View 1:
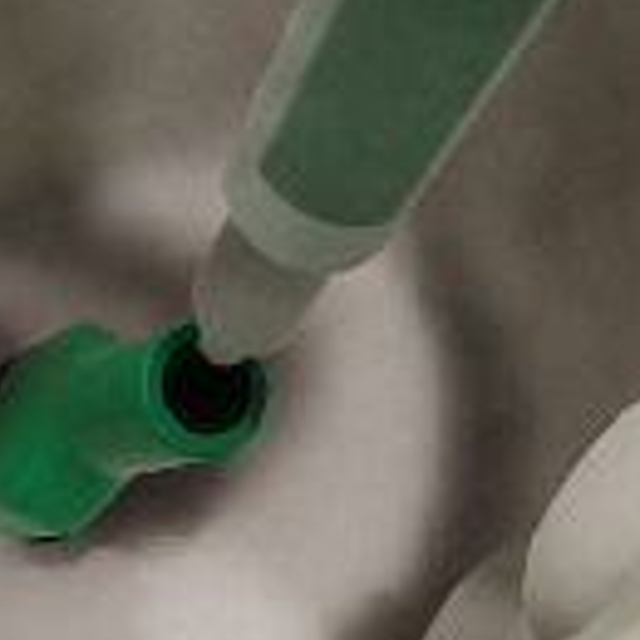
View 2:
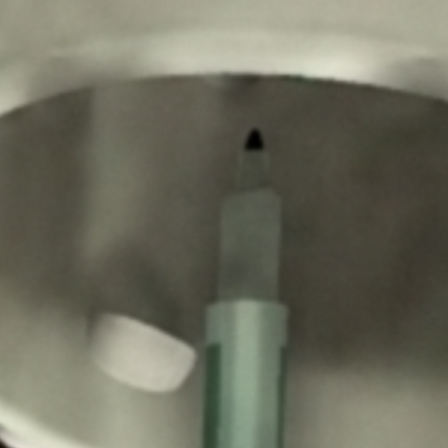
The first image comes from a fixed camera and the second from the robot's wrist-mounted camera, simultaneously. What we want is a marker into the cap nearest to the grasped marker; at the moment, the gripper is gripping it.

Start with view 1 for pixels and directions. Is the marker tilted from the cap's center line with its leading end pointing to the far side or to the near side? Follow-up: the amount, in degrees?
far side, 3°
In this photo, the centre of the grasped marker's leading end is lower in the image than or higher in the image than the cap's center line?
higher
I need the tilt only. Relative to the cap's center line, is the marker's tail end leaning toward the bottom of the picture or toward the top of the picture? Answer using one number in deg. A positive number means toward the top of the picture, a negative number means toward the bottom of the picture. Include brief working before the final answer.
Leading end at (211, 362)
30 mm back along its center line: (362, 104)
If it were straight, that would be at (469, 274)
The difference has a component of 196.0 px toward the top of the picture
At about 20.41 px/mm, that's 196.0 / 20.41 = 9.6 mm
Its tail end leans asin(9.6 / 30) = 19° that way, so its leading end points toward the bottom of the picture
Final answer: 19
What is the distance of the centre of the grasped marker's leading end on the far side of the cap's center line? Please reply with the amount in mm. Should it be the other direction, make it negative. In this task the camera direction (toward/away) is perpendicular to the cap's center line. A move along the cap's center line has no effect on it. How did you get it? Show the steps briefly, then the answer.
View 1: leading end at (211, 362), cap at (207, 385)
View 2: leading end at (254, 128), cap at (274, 70)
Let g be the gap along the axis, d the offset away from view 1's camera, and s the offset downward in view 1
s ≈ -1.4 mm
In view 1 it looks 0.7 mm out along the axis: 0.43 g + 0.9 d + 0.01 s = 0.7
In view 2 it looks 6.7 mm out along the axis: 0.99 g + 0.09 d + 0.07 s = 6.7
Solving: g = 7.1 mm, d = -2.6 mm
Final answer: -2.6
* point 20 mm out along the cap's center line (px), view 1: (345, 342)
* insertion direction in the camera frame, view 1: [-0.42, 0.24, 0.87]
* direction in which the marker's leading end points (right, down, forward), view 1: [-0.26, 0.52, 0.82]
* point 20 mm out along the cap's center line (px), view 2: (229, 237)
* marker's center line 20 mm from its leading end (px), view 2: (247, 296)
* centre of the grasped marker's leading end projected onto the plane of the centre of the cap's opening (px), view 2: (271, 66)
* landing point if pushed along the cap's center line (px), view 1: (170, 377)
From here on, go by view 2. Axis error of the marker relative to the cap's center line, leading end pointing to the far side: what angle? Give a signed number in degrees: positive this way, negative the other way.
14
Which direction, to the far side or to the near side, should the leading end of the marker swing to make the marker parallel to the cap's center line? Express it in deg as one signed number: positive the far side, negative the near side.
-14
